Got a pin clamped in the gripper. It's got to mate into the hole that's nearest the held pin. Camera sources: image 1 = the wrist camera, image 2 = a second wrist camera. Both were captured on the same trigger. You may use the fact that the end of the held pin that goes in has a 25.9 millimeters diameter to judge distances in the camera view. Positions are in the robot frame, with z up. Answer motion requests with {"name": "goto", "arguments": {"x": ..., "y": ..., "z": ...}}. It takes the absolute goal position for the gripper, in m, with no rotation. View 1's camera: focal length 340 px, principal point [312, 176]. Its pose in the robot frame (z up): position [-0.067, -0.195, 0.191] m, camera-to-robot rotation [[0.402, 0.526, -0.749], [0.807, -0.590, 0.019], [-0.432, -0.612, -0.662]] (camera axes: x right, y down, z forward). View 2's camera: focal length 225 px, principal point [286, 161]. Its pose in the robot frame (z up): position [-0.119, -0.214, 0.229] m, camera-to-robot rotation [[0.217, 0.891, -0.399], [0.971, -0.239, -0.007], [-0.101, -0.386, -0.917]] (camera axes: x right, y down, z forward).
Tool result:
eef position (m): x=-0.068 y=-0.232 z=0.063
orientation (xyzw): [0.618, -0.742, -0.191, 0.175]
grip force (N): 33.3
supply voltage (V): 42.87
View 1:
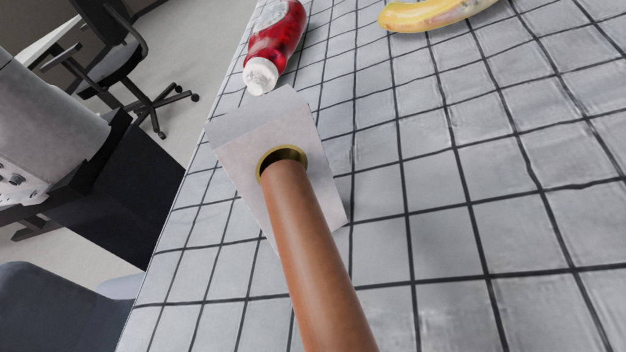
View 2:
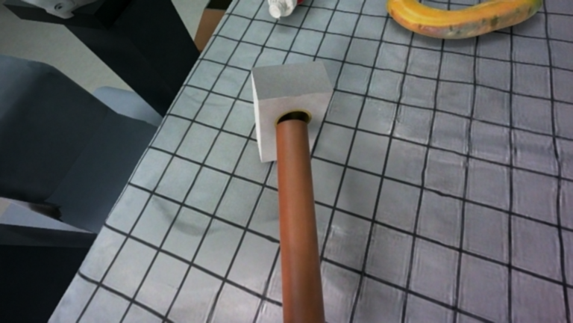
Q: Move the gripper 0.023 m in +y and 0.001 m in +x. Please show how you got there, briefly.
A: Now at x=-0.068 y=-0.232 z=0.063
Move by x=0.001 y=0.023 z=0.000
x: -0.068 + 0.001 = -0.067
y: -0.232 + 0.023 = -0.209
z: 0.063 + 0.000 = 0.063
Final answer: {"name": "goto", "arguments": {"x": -0.067, "y": -0.209, "z": 0.063}}
